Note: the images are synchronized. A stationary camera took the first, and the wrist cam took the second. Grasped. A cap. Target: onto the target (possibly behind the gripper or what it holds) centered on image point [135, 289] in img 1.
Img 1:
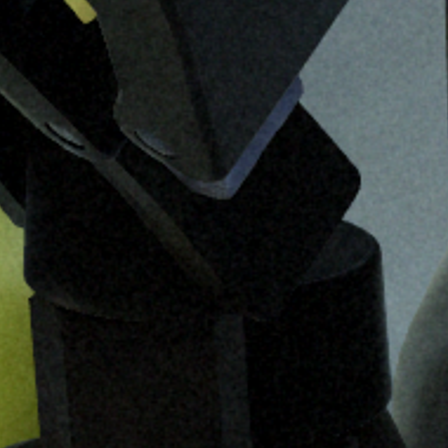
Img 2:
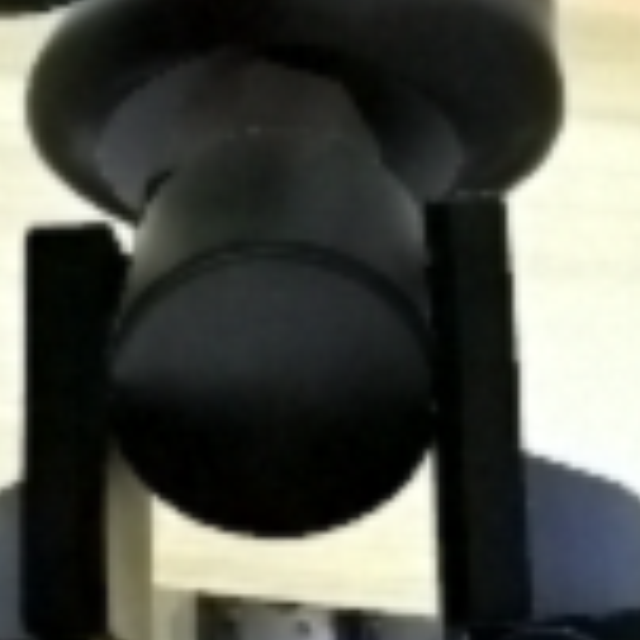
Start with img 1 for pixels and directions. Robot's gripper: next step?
Tilt the cap's back end 6.4° left, pivoting on its leading end. Shift the cap 2.0 mm left and 3.3 mm farther from the camera. Then push it straight on.

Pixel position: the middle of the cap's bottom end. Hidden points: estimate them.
(150, 280)

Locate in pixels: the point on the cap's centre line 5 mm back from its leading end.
(152, 240)

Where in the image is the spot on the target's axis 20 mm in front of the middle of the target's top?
(123, 130)

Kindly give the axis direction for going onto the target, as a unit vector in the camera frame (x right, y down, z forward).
[0.08, 0.95, 0.30]

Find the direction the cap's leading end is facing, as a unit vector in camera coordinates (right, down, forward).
[-0.04, 0.94, 0.33]

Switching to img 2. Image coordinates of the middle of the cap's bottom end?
(281, 268)

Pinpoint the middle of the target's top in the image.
(247, 252)

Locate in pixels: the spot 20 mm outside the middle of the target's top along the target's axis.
(216, 355)

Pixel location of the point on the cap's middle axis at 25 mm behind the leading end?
(273, 391)

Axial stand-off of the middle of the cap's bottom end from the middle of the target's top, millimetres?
2.2 mm

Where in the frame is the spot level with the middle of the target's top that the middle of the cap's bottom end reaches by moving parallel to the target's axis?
(284, 258)

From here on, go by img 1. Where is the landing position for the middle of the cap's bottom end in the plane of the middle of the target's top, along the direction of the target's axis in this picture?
(152, 297)
